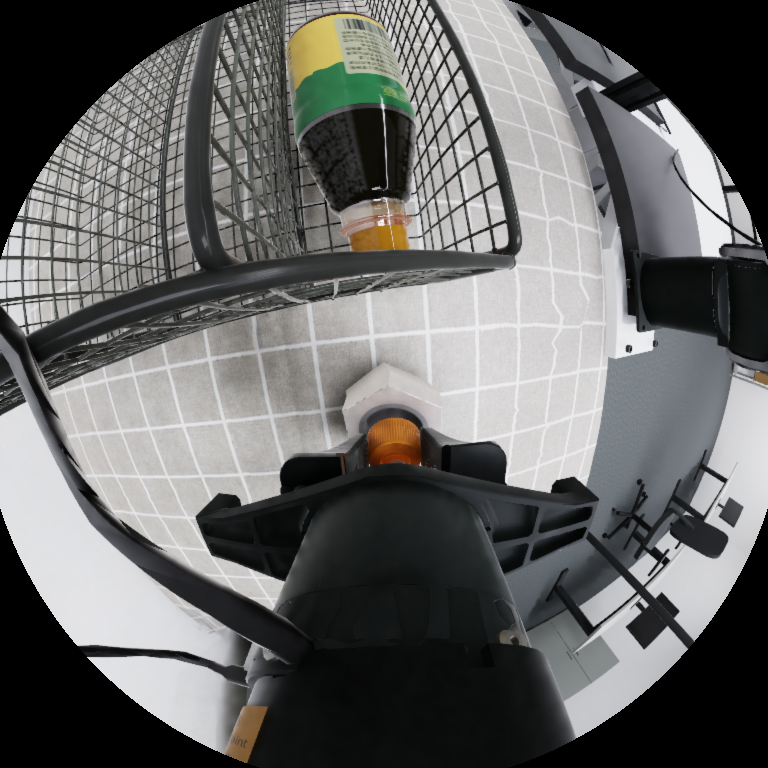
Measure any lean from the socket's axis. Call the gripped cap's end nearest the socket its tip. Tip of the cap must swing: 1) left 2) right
2
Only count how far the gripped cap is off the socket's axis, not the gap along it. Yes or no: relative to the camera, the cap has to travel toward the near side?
No
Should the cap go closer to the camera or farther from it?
Farther
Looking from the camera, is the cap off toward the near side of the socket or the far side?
Near side
